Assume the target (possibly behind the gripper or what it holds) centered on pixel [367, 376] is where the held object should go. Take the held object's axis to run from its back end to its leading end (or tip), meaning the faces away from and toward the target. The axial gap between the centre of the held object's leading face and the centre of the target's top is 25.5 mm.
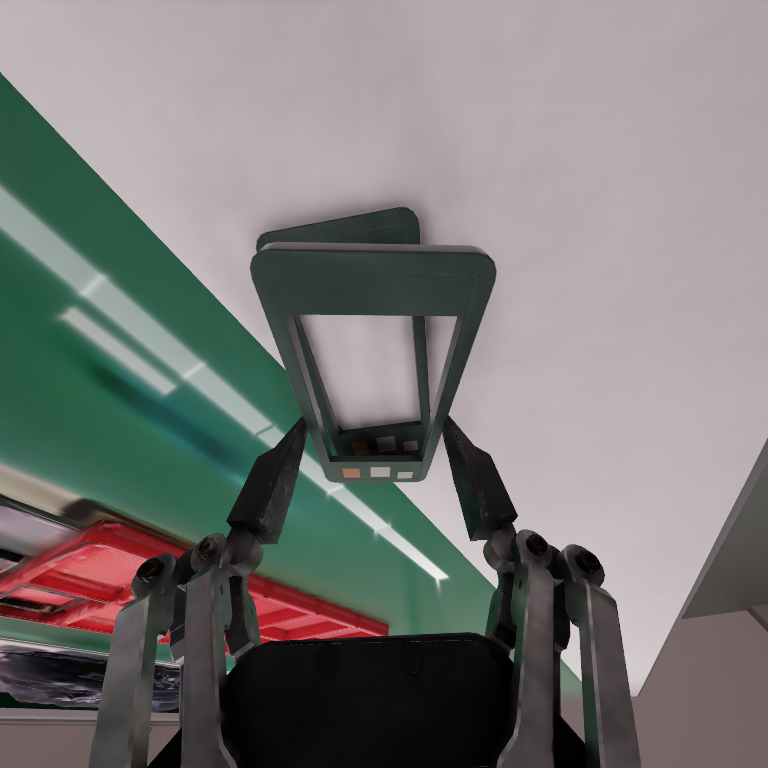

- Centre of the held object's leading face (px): (376, 410)
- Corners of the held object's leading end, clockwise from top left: (248, 241), (498, 246), (423, 473), (328, 474)
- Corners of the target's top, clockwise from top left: (247, 234), (419, 201), (433, 454), (340, 466)
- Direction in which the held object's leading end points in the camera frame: [-0.01, -0.71, 0.70]
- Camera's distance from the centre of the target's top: 15.0 cm
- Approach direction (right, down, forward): [-0.02, -0.56, 0.83]
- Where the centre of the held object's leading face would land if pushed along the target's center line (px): (376, 384)

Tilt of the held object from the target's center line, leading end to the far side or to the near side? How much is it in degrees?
11.6° to the near side

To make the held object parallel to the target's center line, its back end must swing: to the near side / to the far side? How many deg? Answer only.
11.6° to the near side

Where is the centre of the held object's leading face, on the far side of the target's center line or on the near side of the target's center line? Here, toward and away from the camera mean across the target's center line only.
Far side

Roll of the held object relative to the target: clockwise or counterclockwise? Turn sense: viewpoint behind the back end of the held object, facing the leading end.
Clockwise

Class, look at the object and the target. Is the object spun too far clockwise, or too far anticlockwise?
clockwise

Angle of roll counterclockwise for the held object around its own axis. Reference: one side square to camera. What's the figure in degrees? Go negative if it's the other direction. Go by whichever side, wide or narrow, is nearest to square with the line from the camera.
0.6
